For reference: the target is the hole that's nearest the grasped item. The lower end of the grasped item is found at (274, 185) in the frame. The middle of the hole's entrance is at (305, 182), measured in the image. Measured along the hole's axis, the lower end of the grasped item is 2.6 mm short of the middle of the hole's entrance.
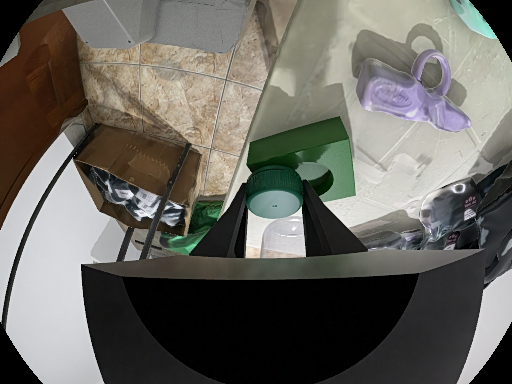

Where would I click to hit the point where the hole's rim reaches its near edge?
(306, 161)

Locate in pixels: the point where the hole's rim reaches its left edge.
(276, 183)

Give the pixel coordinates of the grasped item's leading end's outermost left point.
(246, 187)

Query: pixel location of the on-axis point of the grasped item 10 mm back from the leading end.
(274, 195)

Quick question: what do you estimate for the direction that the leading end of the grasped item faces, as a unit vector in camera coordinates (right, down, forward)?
[0.02, -0.79, 0.61]

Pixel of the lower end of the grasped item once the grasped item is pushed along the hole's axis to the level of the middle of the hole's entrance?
(274, 182)

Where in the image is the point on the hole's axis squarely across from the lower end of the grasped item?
(305, 185)

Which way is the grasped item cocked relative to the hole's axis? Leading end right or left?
Left

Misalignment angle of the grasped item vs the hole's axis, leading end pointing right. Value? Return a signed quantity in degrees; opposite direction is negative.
-4

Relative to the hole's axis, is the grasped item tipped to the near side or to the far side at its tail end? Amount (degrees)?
0°
